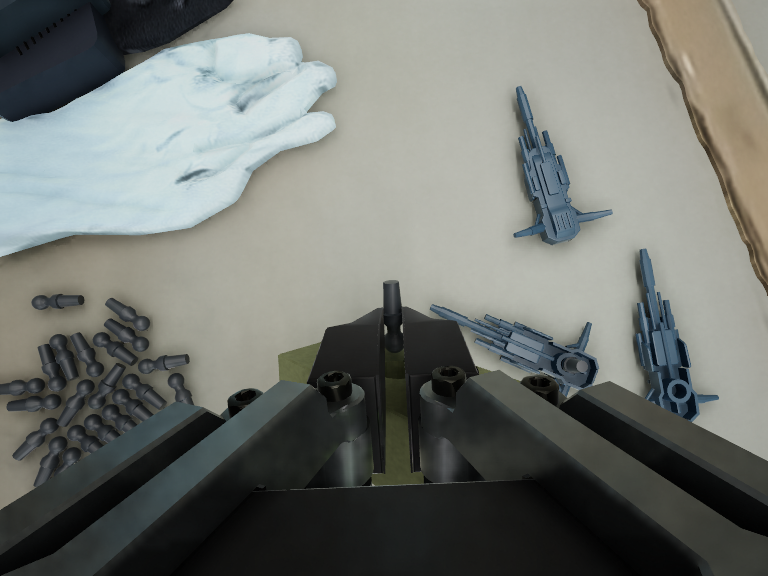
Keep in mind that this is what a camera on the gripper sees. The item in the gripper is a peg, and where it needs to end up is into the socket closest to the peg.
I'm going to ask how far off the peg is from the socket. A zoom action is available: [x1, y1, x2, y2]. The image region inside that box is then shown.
[340, 260, 500, 420]
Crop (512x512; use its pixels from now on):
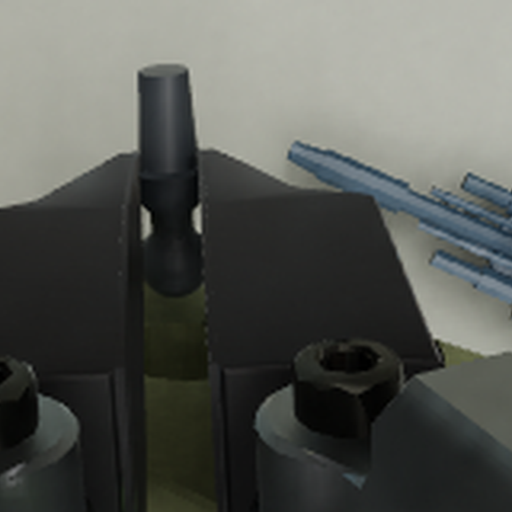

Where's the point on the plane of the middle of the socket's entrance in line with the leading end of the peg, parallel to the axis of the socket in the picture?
[176, 310]

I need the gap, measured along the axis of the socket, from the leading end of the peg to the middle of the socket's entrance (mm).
1.6

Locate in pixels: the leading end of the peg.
[176, 295]

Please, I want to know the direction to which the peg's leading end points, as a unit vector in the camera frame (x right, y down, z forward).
[0.06, 0.96, 0.27]

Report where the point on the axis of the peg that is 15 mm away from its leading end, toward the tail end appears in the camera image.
[168, 150]

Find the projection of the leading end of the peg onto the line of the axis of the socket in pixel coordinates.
[185, 334]

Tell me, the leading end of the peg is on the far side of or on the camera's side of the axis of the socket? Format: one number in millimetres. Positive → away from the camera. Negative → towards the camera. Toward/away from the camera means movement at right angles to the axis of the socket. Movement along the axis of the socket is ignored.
9.8

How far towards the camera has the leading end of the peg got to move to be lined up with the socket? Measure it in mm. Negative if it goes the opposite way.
9.8

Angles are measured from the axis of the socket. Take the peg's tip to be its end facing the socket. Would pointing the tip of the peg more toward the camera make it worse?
No

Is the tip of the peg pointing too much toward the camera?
No

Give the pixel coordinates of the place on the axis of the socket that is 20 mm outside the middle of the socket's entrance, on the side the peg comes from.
[187, 140]
